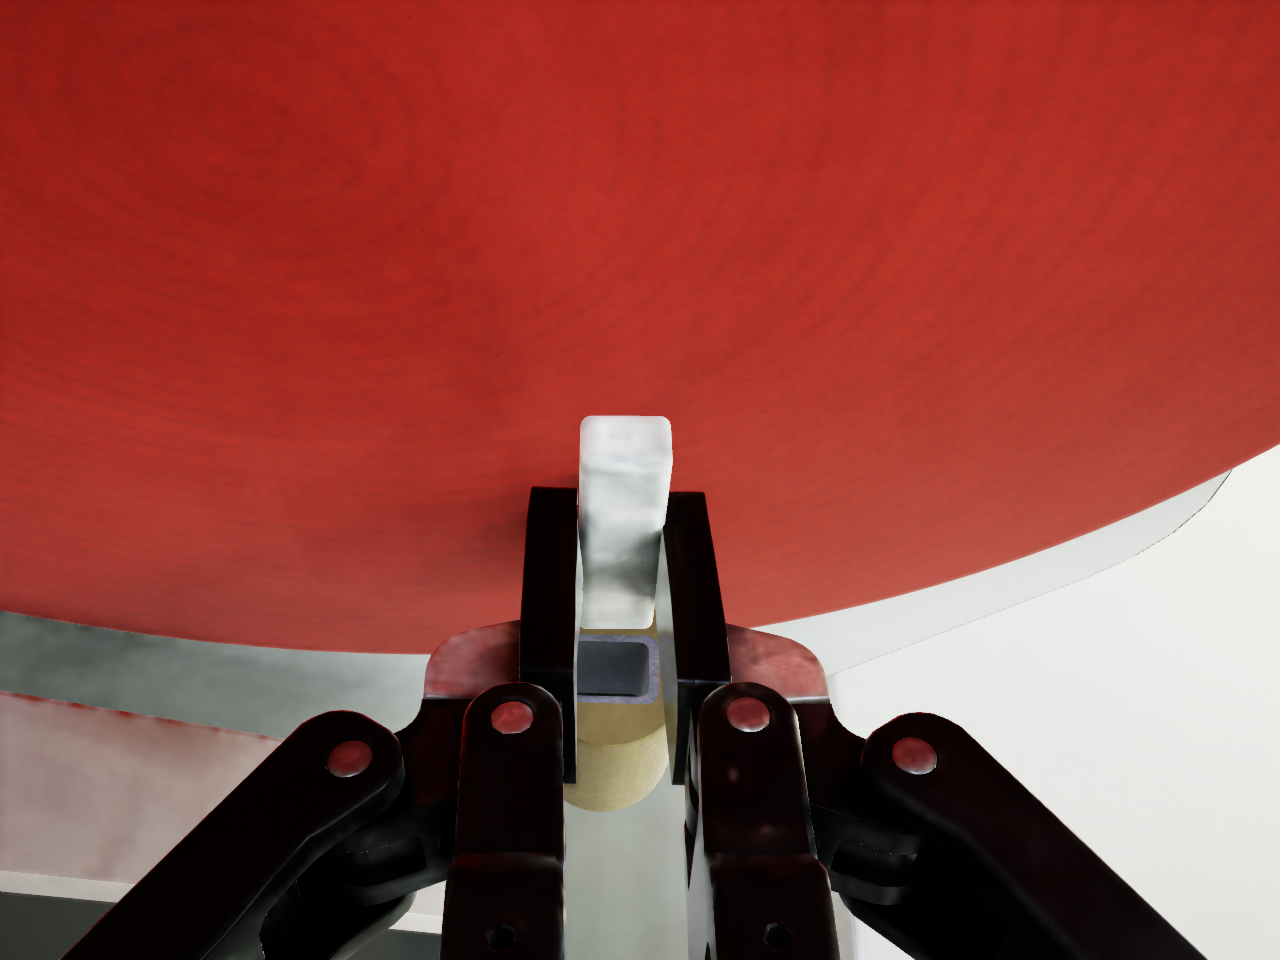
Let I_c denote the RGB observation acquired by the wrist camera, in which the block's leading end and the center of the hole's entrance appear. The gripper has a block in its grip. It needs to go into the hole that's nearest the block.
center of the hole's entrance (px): (610, 668)
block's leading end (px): (614, 608)
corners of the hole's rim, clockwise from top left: (571, 640), (649, 642), (649, 697), (569, 695)
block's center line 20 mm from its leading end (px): (619, 545)
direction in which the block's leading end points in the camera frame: [-0.05, 0.55, 0.83]
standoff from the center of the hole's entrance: 19 mm
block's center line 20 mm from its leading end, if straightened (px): (620, 555)
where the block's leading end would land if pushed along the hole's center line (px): (610, 650)
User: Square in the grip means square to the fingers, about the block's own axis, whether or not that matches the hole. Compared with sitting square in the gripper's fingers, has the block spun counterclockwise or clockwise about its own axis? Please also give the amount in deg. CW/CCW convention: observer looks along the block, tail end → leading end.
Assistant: 1 degree counterclockwise
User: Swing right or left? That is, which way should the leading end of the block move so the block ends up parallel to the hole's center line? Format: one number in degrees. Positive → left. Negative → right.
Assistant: 1
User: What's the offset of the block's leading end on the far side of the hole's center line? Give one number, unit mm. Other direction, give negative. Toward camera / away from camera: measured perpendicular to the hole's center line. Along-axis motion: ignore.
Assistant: 3
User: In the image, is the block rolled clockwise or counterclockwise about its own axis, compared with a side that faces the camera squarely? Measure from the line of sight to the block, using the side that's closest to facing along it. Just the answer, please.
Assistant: counterclockwise
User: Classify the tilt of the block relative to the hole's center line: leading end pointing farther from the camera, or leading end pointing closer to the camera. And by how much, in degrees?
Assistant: 5 degrees closer
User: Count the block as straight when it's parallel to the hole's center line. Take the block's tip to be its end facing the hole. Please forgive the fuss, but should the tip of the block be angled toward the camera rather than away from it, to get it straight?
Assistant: No
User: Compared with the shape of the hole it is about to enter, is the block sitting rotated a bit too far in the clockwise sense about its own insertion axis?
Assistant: No
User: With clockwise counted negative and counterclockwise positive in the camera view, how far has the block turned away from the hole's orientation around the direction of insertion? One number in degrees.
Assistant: +2°
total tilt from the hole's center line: 5 degrees
